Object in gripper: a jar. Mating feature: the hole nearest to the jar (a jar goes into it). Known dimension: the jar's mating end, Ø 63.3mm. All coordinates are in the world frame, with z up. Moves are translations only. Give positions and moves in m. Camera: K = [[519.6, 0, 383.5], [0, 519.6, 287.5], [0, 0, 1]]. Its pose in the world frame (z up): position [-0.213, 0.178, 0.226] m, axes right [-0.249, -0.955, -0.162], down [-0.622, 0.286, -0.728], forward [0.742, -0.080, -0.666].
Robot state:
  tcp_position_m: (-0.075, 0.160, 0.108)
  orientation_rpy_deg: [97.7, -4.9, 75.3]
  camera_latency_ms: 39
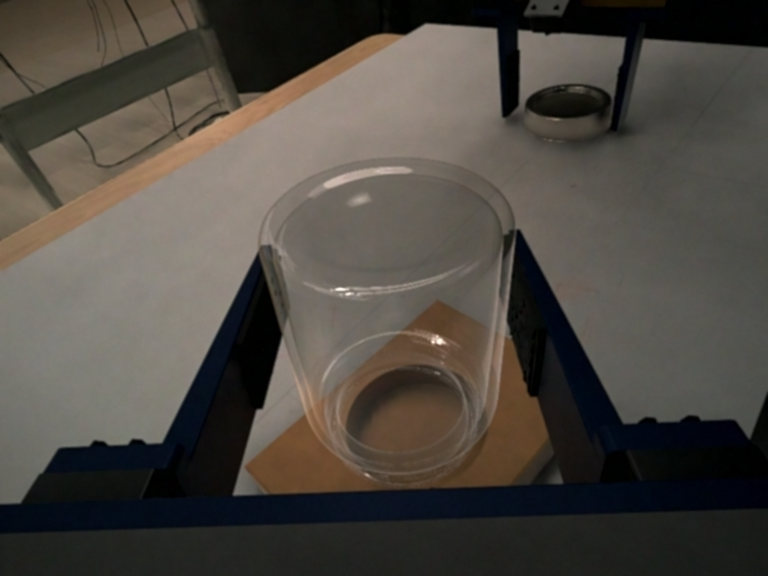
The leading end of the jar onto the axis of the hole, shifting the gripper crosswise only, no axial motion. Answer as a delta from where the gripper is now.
(0.011, -0.006, 0.000)
